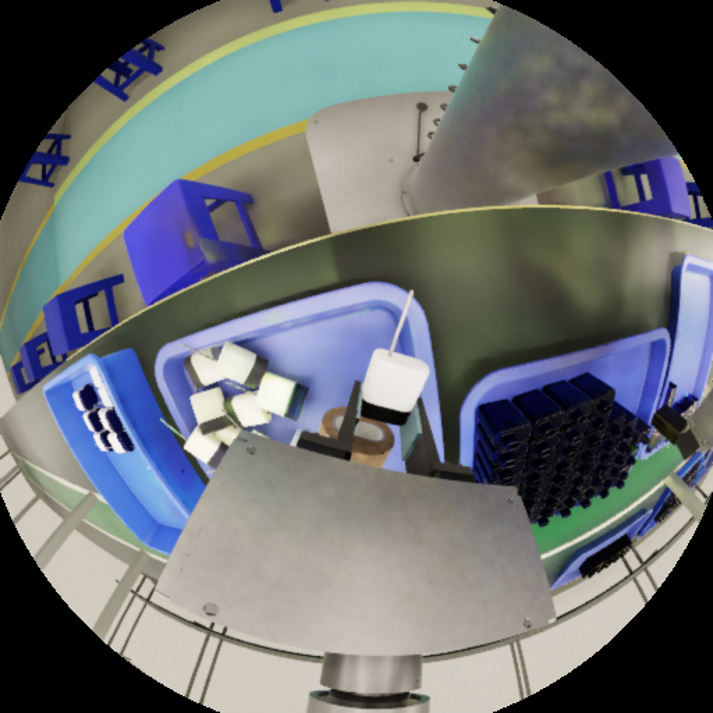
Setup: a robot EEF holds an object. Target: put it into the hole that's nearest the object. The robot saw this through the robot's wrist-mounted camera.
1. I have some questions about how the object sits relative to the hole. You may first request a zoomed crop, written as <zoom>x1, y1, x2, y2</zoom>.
<zoom>270, 220, 560, 510</zoom>
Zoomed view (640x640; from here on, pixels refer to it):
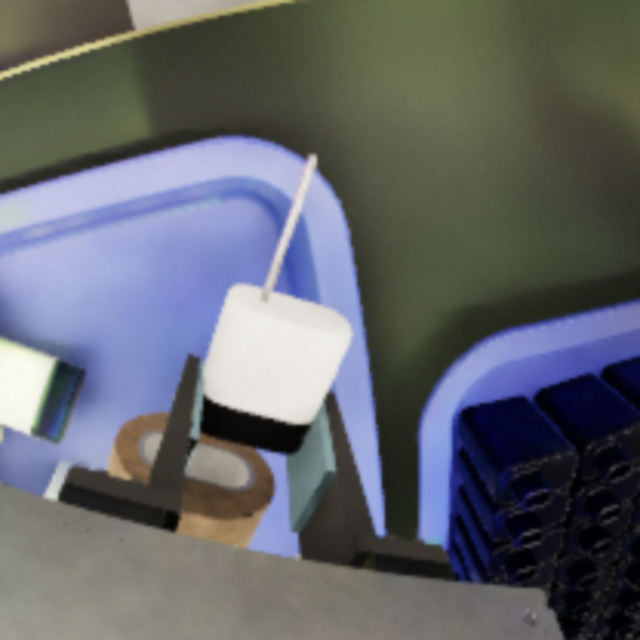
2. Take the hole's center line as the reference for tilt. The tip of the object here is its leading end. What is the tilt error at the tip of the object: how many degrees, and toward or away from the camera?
5.8° away from the camera
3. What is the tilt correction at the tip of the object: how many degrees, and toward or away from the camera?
5.8° toward the camera
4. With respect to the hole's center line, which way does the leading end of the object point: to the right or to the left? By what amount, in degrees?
1.2° right
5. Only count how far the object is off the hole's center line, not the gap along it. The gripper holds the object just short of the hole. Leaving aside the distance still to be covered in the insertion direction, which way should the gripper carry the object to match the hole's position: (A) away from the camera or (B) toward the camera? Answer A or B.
A
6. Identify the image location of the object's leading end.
(245, 428)
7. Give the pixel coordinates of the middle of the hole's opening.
(197, 460)
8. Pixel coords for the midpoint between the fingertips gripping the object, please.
(249, 410)
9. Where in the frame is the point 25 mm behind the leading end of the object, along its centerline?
(269, 367)
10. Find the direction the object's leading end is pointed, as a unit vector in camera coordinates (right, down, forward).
[-0.26, 0.87, 0.42]
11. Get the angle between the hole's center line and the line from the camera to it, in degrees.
56.2
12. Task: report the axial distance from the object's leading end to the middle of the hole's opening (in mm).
25.8
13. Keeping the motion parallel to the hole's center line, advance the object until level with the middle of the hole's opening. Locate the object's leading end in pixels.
(220, 485)
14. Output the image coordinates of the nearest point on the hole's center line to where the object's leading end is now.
(219, 403)
